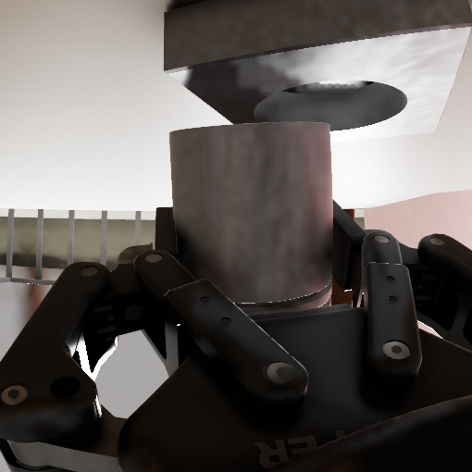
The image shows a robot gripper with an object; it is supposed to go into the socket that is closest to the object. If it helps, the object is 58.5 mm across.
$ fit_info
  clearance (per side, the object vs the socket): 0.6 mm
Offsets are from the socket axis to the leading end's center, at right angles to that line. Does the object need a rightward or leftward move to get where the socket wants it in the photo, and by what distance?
Rightward, 31 mm

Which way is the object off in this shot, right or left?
It's off to the left.

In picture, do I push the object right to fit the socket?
Yes

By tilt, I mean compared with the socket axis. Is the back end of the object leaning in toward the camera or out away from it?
away

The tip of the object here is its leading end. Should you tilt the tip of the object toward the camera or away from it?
away
